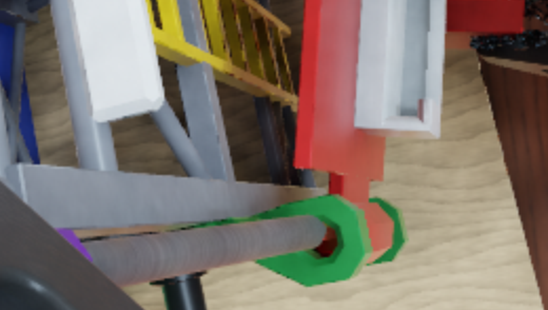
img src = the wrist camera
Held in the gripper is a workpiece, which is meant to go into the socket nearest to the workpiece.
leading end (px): [321, 229]
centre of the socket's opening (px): [318, 240]
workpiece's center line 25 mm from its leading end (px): [263, 239]
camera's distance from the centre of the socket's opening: 18.2 cm
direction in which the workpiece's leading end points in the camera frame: [0.52, 0.05, 0.85]
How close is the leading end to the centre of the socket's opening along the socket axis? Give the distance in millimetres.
Unclear when looking along the axis: about 0 to 17 mm. A look from the side would settle it.
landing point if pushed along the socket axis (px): [324, 229]
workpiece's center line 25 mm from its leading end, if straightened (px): [290, 233]
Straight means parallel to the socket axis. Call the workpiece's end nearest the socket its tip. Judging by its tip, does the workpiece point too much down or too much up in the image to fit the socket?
up
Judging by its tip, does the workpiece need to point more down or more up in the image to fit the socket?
down
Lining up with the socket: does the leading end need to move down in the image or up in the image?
down
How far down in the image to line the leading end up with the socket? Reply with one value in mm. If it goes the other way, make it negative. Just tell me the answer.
2.1
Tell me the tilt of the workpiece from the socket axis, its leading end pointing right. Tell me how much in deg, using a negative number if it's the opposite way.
10
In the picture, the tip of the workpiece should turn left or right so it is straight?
left
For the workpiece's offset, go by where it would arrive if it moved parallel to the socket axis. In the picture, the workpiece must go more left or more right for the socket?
More left
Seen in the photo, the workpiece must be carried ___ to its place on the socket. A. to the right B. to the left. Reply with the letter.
B
